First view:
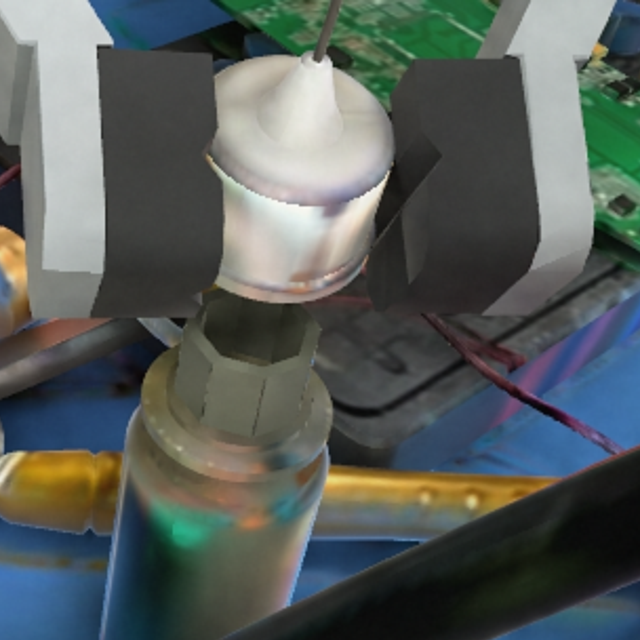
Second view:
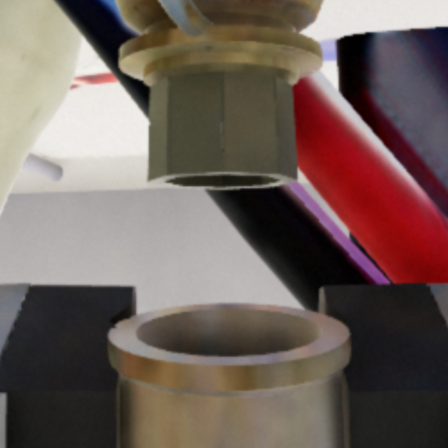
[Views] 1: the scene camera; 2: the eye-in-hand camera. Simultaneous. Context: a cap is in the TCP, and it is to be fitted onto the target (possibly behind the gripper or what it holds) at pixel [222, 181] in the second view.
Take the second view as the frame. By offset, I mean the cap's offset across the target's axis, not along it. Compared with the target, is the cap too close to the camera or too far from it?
Too close

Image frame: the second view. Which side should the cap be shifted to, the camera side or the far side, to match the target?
The far side, 3 mm.

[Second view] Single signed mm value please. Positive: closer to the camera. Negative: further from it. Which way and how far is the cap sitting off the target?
3

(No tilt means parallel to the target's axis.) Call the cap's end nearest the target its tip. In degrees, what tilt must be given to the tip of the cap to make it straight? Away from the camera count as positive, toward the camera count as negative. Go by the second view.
+10°

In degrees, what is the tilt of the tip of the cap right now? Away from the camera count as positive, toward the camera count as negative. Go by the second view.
-10°

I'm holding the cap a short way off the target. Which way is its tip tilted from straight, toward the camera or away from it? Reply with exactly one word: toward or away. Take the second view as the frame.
toward
